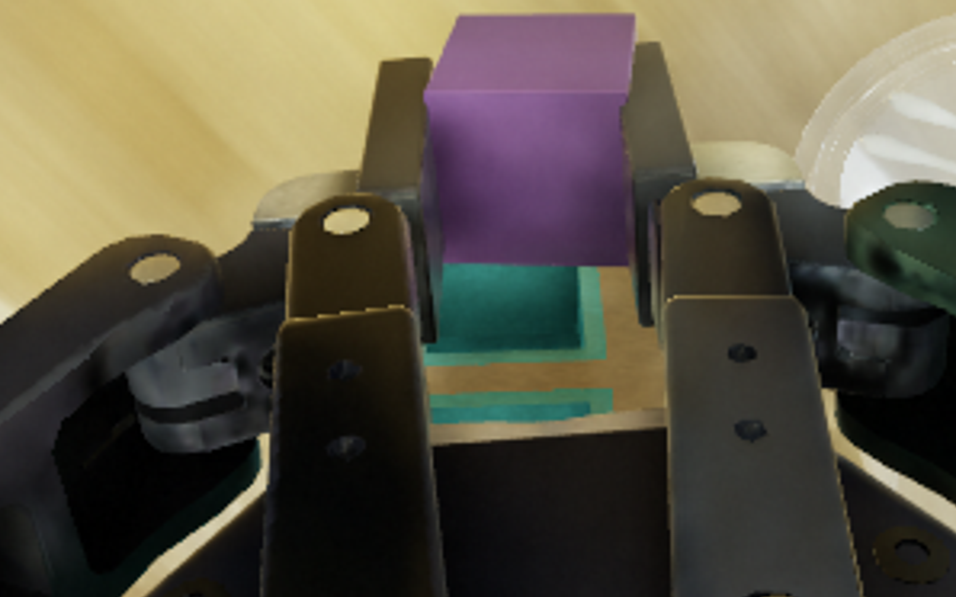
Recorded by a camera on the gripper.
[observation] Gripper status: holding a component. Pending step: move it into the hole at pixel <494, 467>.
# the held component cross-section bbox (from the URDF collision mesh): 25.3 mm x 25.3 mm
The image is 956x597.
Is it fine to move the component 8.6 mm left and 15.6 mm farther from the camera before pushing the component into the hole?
No. That move goes the wrong way. Swing the component's tail end 4 deg farther from the camera, pivoting on its leading end. Roll it 8 deg counterclockwise, as seen from its tail end. Shift the component 8.6 mm left and 15.6 mm closer to the camera. Then slide it straight in.
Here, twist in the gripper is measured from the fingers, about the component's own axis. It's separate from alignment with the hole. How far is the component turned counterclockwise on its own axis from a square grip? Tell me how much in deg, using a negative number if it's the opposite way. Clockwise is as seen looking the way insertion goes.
-9
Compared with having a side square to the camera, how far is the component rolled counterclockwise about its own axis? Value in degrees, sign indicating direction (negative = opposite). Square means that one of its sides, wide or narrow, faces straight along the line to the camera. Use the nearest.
-8
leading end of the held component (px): (545, 216)
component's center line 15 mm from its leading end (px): (539, 121)
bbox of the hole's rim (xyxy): [382, 402, 602, 543]
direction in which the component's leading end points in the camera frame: [0.05, 0.89, 0.45]
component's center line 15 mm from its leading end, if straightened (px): (541, 118)
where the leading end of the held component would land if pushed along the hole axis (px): (551, 396)
